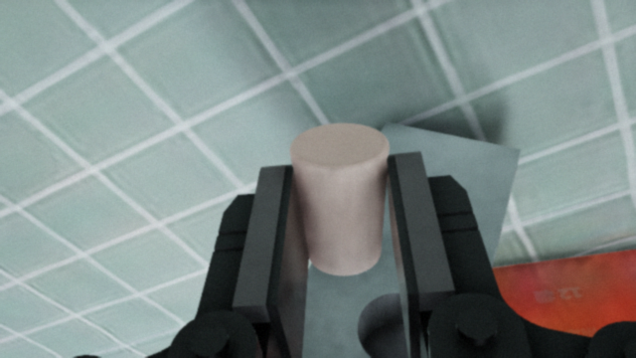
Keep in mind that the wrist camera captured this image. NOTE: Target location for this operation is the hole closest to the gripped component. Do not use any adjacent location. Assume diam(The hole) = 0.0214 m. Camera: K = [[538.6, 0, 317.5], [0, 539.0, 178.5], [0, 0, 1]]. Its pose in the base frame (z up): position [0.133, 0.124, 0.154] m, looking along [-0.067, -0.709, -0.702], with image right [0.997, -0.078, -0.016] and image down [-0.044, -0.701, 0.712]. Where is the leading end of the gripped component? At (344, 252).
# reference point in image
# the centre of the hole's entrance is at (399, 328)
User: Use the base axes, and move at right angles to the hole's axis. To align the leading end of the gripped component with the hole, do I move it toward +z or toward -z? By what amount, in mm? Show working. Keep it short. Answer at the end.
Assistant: Move to the right ≈ 12.7 mm, along [1.00, 0.00, 0.05]
Move away from the viewer ≈ -0.5 mm, along [0.05, 0.00, -1.00]
z: 12.7 × 0.05 + -0.5 × -1.0 = 1.1 mm
=> +z, 1.1 mm

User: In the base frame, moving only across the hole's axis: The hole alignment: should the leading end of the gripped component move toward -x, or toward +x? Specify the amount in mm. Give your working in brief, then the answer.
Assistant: Move to the right ≈ 12.7 mm, along [1.00, 0.00, 0.05]
Move away from the viewer ≈ -0.5 mm, along [0.05, 0.00, -1.00]
x: 12.7 × 1.0 + -0.5 × 0.05 = 12.7 mm
=> +x, 12.7 mm

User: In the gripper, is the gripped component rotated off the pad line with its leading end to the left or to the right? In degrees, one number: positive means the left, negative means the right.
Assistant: 4

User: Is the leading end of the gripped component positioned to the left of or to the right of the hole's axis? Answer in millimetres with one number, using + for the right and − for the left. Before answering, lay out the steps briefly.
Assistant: Leading end at (344, 252), hole at (399, 328)
Gap along the axis ≈ 31.5 mm
Pushed straight in, it lands at (349, 326)
Its miss has a component of 49.4 px to the left
Scale that way ≈ 3.88 px/mm
Offset = 49.4 / 3.88 = 12.7 mm
=> -12.7

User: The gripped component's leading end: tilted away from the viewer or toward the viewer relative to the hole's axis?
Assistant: toward

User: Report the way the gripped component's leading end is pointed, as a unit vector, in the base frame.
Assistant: [-0.01, -0.97, 0.25]

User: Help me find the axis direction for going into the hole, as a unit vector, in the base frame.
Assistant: [0.00, -1.00, 0.00]

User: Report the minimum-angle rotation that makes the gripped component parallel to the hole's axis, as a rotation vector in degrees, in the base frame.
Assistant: [14, 0, 0]
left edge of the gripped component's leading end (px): (308, 252)
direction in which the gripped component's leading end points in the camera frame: [0.06, 0.86, 0.51]
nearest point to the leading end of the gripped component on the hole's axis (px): (403, 255)
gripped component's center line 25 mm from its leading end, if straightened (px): (338, 171)
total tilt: 14 deg
